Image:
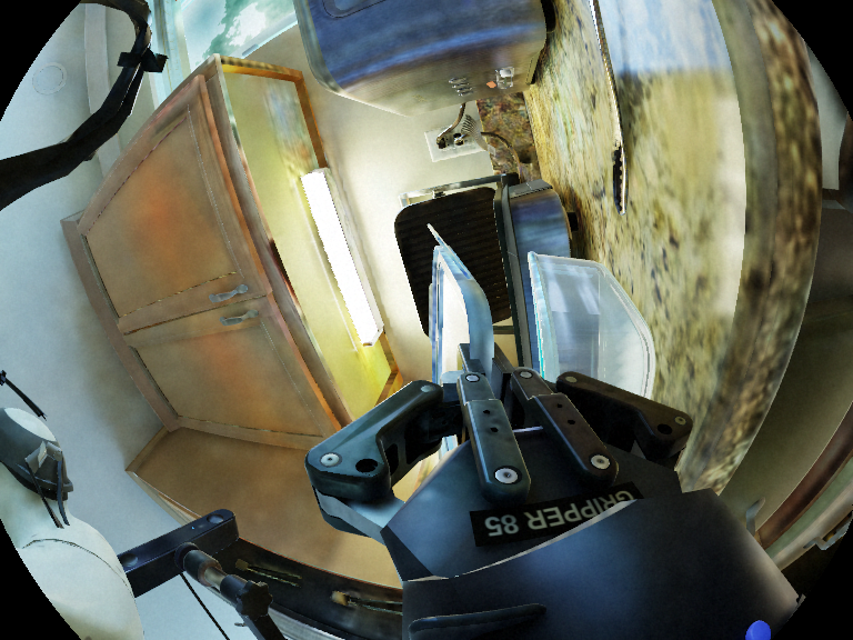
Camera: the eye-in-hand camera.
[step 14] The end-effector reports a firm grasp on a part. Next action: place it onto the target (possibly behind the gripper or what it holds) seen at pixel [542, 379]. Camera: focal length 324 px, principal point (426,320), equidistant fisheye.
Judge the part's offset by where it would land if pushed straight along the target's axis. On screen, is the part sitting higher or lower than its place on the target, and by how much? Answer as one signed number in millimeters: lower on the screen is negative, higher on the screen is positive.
+12.5 mm
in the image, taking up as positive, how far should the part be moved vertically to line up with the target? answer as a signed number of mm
-12.5 mm
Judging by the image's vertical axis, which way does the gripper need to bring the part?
Down
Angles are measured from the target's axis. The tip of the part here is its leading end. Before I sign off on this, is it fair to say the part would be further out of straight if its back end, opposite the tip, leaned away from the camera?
No
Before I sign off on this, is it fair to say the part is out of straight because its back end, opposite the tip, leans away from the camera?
No
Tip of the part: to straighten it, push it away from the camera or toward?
Toward
